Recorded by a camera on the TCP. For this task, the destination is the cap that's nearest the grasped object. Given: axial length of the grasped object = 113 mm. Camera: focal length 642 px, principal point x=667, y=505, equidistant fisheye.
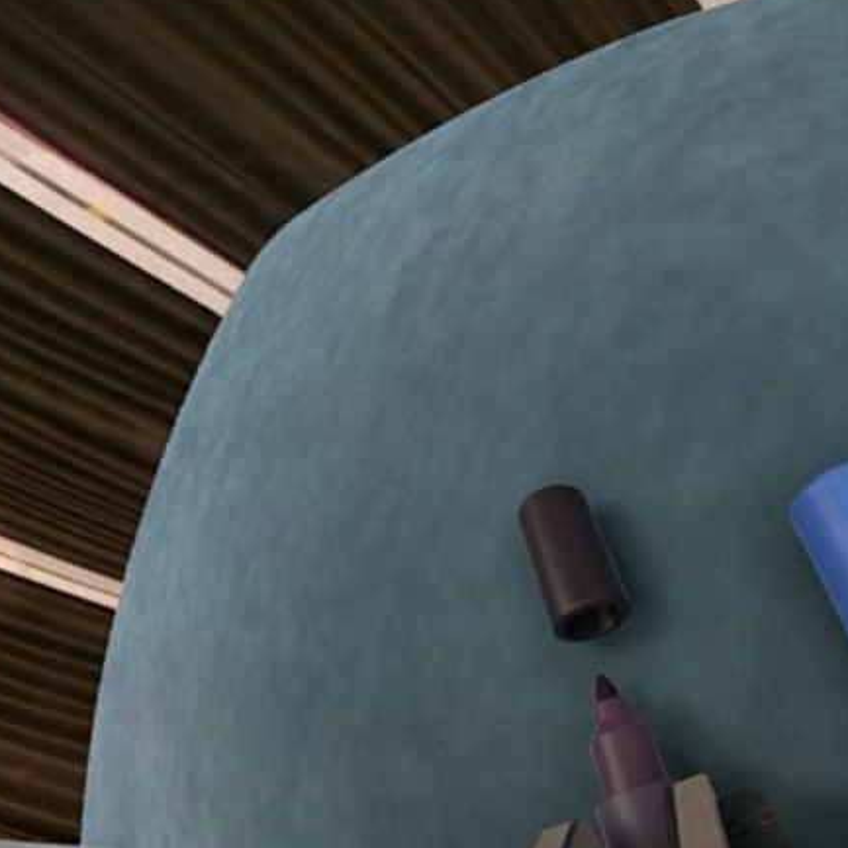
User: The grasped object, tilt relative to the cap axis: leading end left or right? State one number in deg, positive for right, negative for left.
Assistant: 3
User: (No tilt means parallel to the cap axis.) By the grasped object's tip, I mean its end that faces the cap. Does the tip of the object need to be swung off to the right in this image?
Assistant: No.
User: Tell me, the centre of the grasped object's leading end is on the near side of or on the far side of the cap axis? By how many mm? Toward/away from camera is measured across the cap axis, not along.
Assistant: near side, 3.4 mm
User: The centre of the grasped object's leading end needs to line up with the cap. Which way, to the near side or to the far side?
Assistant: far side
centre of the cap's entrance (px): x=593, y=621
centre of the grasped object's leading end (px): x=600, y=675
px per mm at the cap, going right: 4.7
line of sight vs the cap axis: 64°
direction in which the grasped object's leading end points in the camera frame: [-0.32, -0.74, 0.59]
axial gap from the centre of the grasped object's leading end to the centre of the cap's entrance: 13.4 mm
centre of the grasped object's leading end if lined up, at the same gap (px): x=614, y=677
